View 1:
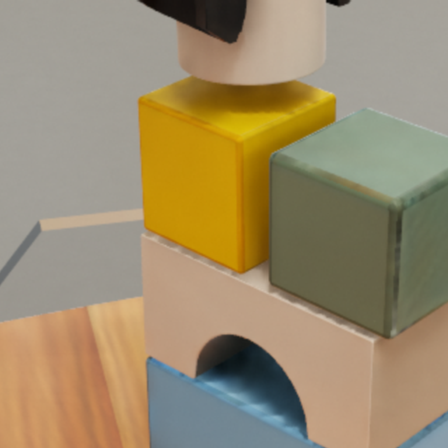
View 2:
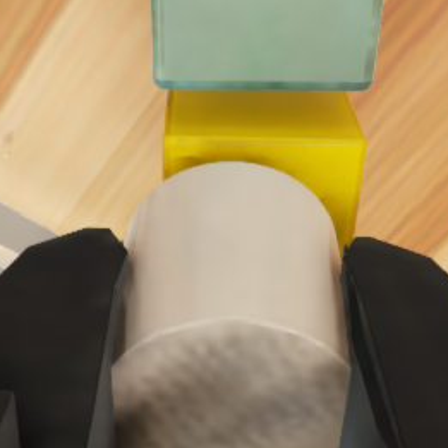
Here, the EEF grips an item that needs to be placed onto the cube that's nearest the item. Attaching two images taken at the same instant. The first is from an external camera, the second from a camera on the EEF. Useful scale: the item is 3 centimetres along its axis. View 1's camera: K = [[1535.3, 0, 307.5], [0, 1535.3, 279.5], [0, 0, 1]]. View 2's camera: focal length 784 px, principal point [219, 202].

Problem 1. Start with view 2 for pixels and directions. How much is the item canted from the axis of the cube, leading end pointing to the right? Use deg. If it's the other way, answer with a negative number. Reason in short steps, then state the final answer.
Leading end at [230, 250]
30 mm back along its center line: [231, 423]
If it were straight, that would be at [237, 415]
The difference has a component of 7.4 px to the left
At about 9.63 px/mm, that's 7.4 / 9.63 = 0.8 mm
Its back end leans asin(0.8 / 30) = 2° that way, so its leading end points to the right
Answer: 2
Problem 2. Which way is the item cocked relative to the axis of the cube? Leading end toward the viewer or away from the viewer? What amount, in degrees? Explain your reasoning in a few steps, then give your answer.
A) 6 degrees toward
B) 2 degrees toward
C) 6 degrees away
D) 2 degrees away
If it were straight, the item would be seen about 35° from end-on
It's seen about 37° from end-on
Its back end leans 37 - 35 = 2° away from the viewer, so its leading end points toward the viewer
Answer: B
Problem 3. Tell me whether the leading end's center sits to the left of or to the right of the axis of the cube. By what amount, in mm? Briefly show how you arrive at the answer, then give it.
Leading end at [230, 250], cube at [259, 228]
Gap along the axis ≈ 5.7 mm
Pushed straight on, it lands at [229, 227]
Its miss has a component of 29.2 px to the left
Scale that way ≈ 7.03 px/mm
Offset = 29.2 / 7.03 = 4.2 mm
Answer: Left, 4.2 mm
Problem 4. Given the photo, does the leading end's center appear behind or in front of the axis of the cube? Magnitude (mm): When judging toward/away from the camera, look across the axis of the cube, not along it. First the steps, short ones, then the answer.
View 2: leading end at [230, 250], cube at [259, 228]
View 1: leading end at [251, 60], cube at [237, 93]
Let g be the gap along the axis, d the offset away from view 2's camera, and s the offset to the right in view 2
s ≈ -4.2 mm
In view 2 it looks 2.7 mm out along the axis: 0.54 g + 0.84 d + 0.03 s = 2.7
In view 1 it looks 6.4 mm out along the axis: 0.92 g + 0.24 d - 0.31 s = 6.4
Solving: g = 5.6 mm, d = -0.2 mm
Answer: In front, 0.2 mm
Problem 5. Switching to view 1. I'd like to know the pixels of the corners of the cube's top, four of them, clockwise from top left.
[134, 94], [235, 55], [339, 92], [239, 137]
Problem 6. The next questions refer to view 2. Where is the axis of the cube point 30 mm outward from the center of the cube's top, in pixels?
[274, 376]
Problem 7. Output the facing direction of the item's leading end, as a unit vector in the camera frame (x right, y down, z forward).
[0.01, -0.55, 0.84]
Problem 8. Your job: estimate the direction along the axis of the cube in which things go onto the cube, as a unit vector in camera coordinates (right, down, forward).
[-0.01, -0.51, 0.86]
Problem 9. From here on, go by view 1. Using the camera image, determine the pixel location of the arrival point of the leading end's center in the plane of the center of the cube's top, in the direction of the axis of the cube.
[251, 87]
